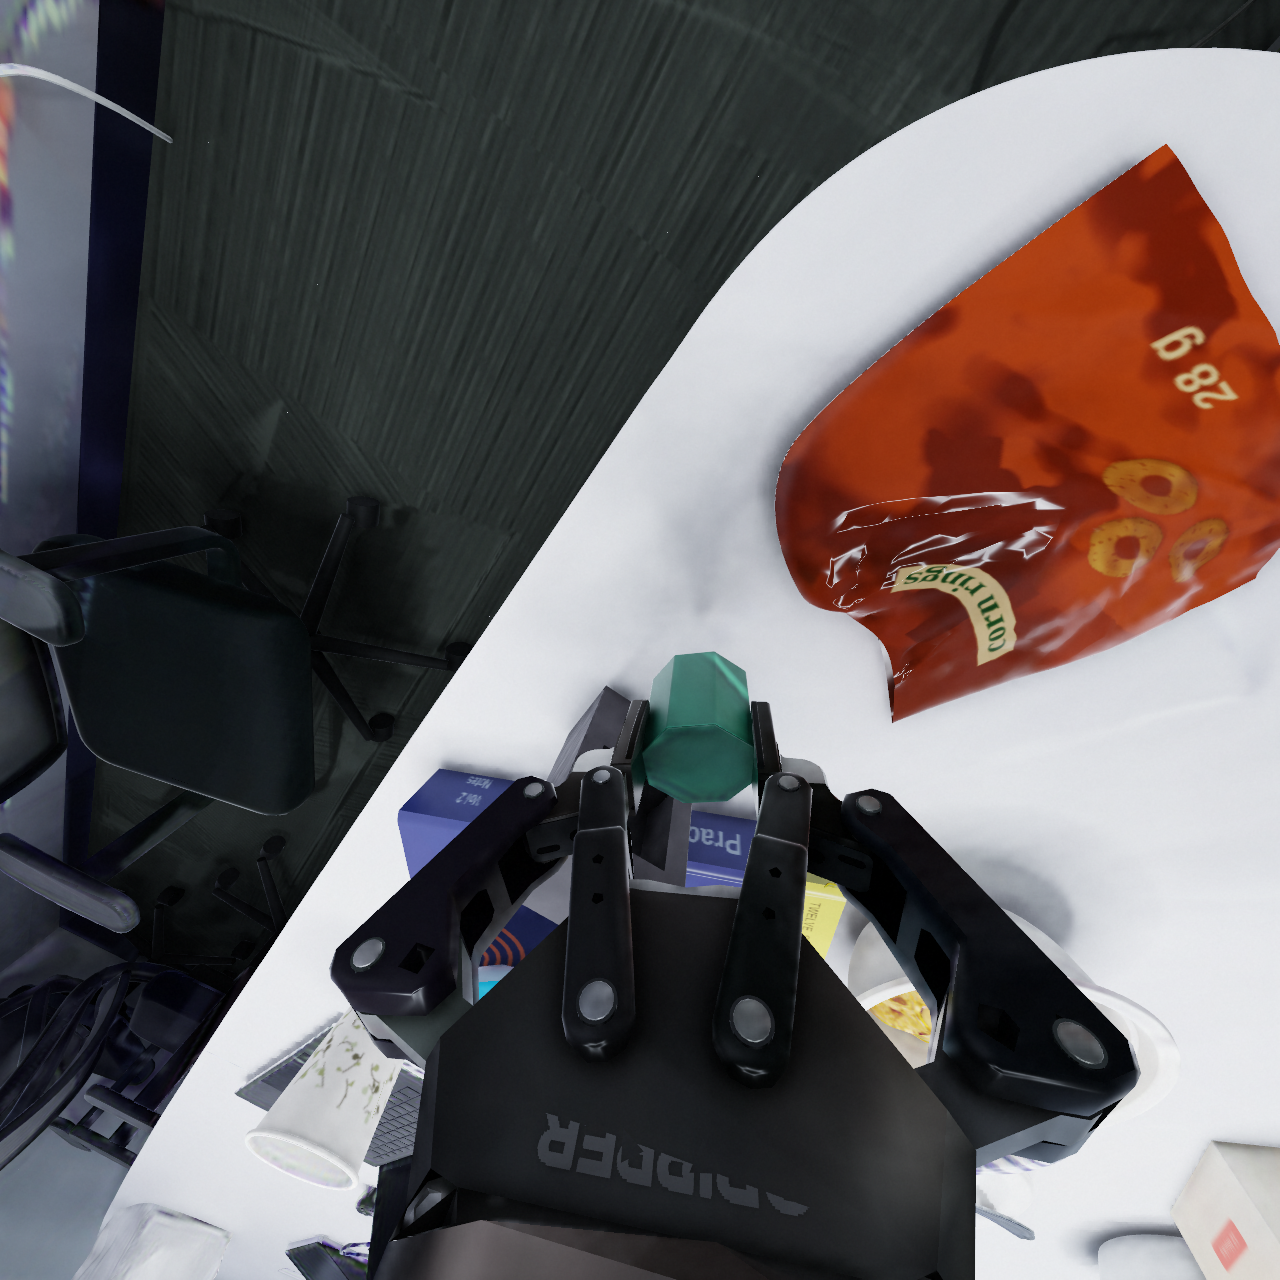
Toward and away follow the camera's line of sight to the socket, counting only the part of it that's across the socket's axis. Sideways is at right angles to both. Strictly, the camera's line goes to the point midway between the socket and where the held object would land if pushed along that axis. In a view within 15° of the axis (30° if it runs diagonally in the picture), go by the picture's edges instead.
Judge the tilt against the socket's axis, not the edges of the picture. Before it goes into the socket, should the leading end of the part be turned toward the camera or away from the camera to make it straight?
toward
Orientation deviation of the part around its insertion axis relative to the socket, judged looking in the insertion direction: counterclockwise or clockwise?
counterclockwise
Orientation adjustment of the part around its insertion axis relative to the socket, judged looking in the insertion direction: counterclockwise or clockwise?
clockwise
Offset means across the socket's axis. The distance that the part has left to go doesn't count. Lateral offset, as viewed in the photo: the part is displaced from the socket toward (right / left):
Left
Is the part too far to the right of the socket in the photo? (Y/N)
N
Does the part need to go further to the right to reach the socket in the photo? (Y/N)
Y
